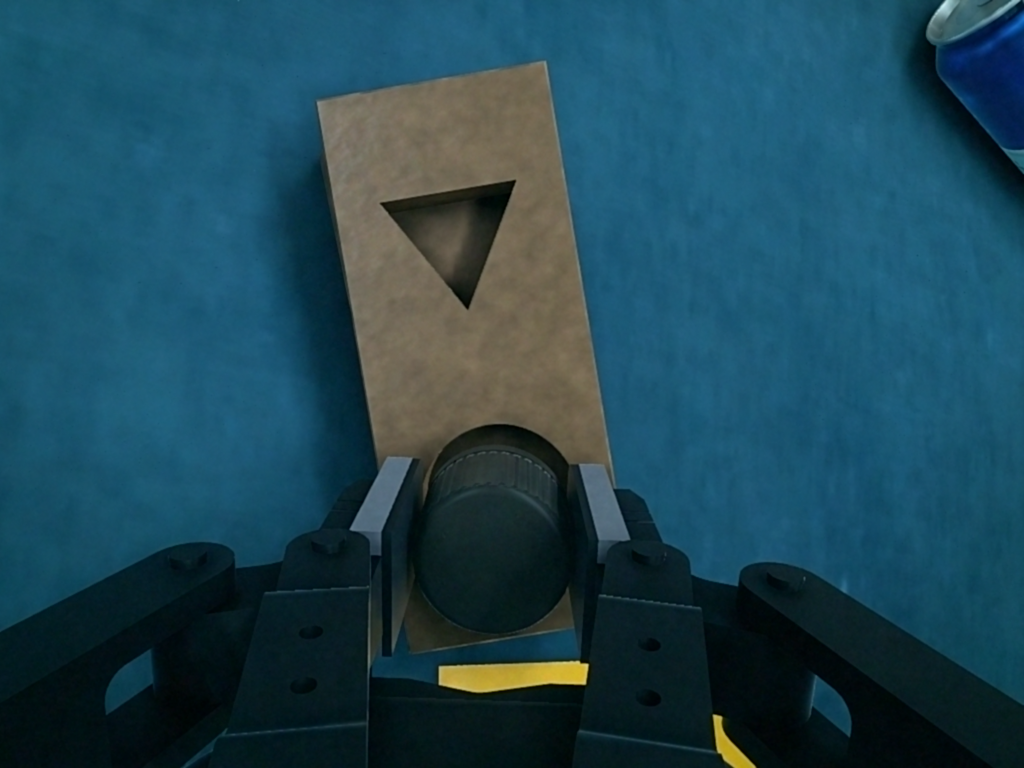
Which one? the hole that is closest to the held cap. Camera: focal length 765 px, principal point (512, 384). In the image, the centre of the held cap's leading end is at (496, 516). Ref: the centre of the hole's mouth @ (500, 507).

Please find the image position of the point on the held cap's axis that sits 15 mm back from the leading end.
(493, 551)

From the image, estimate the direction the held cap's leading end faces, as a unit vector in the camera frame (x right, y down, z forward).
[0.02, -0.27, 0.96]

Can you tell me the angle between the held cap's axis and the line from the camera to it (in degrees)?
26°

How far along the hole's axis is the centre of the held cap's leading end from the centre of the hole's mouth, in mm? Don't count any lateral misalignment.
Unclear when looking along the axis: probably 0 to 15 mm. A side view would help.

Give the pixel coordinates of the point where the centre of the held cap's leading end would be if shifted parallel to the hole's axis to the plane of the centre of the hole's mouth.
(498, 506)

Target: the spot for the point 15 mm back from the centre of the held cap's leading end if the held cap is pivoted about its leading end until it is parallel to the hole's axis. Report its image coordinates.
(494, 532)

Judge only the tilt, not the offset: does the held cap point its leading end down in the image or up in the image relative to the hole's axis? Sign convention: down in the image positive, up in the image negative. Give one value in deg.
-14

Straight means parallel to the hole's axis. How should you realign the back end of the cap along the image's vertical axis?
Tilt it up

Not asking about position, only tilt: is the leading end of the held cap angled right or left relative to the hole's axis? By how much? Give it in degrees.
Right, 1°

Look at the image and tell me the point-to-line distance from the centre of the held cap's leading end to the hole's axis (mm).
0.6 mm
